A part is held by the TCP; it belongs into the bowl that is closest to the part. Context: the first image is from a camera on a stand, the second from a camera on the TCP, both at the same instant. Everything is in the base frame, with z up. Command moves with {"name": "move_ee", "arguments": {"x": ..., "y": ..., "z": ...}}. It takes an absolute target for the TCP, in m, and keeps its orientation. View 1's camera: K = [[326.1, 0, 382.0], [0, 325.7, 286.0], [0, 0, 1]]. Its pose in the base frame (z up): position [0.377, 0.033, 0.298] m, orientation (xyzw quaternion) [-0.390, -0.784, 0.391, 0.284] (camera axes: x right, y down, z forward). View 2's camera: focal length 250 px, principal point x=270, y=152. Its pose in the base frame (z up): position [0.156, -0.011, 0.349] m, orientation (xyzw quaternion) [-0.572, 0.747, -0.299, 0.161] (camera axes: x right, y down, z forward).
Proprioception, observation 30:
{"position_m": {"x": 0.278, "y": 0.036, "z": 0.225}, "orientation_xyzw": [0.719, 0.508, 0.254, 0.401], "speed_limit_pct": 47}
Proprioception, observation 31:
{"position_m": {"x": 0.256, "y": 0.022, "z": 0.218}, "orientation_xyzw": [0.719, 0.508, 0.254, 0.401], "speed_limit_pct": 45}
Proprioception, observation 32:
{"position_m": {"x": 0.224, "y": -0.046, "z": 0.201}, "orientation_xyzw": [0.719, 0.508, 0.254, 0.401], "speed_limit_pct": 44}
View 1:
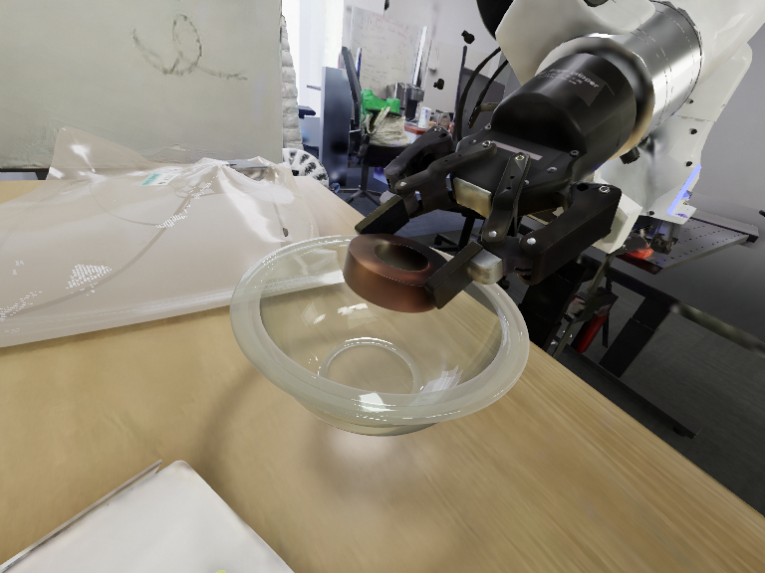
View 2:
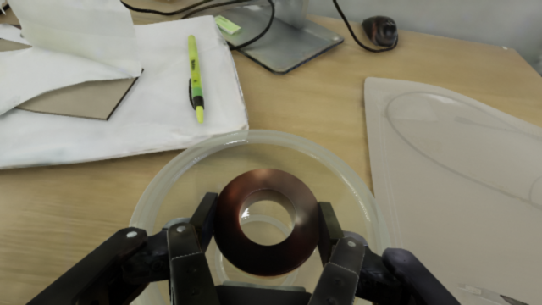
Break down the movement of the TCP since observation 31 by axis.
{"x": -0.032, "y": -0.068, "z": -0.017}
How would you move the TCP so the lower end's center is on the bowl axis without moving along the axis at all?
{"name": "move_ee", "arguments": {"x": 0.230, "y": -0.047, "z": 0.201}}
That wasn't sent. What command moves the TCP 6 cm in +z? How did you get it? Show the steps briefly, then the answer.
Now at {"x": 0.224, "y": -0.046, "z": 0.201}
Move by {"x": 0.000, "y": 0.000, "z": 0.060}
x: 0.224 + 0.000 = 0.224
y: -0.046 + 0.000 = -0.046
z: 0.201 + 0.060 = 0.261
Final answer: {"name": "move_ee", "arguments": {"x": 0.224, "y": -0.046, "z": 0.261}}
